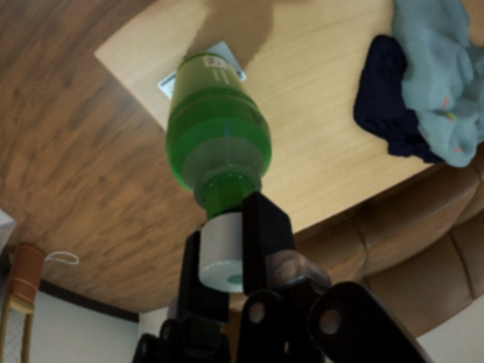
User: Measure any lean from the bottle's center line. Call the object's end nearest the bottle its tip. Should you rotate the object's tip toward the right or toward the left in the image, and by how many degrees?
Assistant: Toward the left, 8°
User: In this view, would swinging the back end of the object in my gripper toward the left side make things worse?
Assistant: Yes
